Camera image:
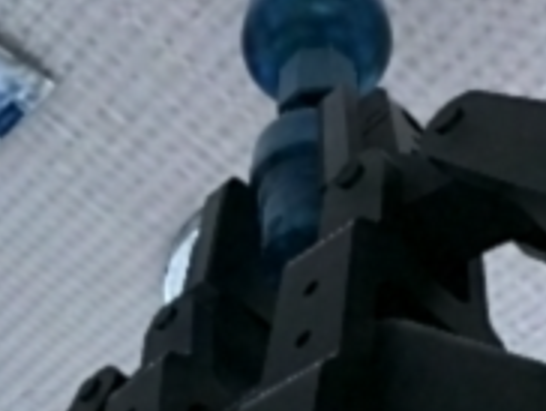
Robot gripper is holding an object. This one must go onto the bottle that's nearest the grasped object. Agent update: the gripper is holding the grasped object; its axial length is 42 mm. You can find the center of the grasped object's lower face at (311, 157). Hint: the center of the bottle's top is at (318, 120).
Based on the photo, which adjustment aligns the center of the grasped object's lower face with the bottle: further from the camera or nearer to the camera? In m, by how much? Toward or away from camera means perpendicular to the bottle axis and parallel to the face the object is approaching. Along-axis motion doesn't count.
0.0011 m further
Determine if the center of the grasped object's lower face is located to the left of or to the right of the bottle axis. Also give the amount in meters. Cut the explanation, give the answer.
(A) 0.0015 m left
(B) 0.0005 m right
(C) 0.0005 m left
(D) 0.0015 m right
A
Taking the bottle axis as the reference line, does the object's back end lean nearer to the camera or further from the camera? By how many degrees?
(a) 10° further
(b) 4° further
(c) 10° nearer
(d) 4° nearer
c
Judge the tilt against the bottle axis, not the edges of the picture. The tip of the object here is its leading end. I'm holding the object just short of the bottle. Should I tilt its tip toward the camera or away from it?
Toward the camera.
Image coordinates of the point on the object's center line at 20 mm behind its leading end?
(309, 205)
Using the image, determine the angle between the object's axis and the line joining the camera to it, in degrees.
27
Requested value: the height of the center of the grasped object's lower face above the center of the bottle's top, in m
0.0152
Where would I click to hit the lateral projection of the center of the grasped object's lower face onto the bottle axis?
(319, 161)
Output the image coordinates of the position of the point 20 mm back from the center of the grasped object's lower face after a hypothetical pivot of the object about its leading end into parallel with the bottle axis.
(311, 220)
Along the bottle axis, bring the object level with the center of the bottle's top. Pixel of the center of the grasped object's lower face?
(311, 116)
